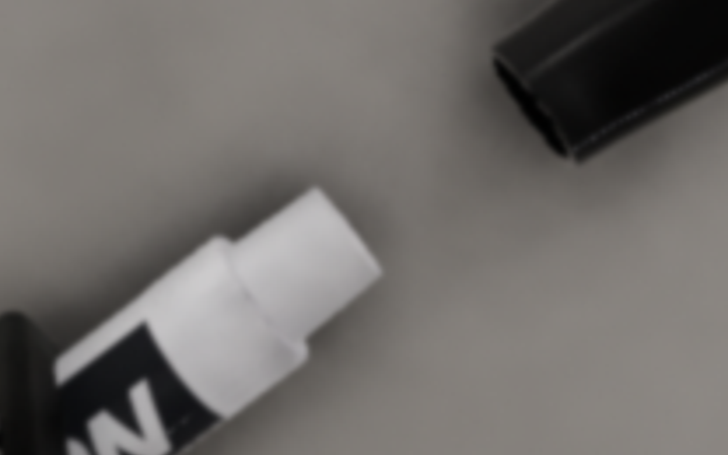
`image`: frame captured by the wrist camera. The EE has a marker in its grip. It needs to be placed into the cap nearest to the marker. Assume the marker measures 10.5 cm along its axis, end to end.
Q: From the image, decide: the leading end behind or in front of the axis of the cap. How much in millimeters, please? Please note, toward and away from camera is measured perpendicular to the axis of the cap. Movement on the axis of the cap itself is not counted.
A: Unclear from this view: somewhere between 1 mm in front and 10 mm behind. A closer look or another angle would help.

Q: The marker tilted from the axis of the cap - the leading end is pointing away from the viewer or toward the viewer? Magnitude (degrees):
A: Toward, 1 degree

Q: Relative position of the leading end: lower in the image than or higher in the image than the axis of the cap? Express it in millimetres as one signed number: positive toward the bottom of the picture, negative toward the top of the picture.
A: 0

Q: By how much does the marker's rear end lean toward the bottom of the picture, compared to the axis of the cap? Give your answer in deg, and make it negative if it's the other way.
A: +4

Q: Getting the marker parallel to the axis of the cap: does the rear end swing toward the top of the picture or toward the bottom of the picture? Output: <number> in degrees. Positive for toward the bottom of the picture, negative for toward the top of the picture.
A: -4

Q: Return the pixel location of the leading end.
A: (348, 230)

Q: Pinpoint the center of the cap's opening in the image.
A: (530, 107)

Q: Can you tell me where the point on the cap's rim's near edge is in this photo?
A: (537, 102)

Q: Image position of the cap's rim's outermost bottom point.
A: (568, 159)

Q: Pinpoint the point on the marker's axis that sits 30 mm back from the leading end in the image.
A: (140, 388)

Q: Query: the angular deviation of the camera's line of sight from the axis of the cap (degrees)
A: 82 degrees

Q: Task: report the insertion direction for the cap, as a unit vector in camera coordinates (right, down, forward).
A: [0.82, -0.57, -0.10]

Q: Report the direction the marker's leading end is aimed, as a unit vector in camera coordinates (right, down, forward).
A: [0.78, -0.62, -0.11]

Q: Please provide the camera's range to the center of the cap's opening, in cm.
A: 12.3 cm

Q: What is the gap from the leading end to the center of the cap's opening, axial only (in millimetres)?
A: 24 mm

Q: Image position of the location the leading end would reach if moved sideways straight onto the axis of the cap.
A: (346, 230)

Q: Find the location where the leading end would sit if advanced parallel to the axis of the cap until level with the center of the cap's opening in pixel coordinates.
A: (528, 111)
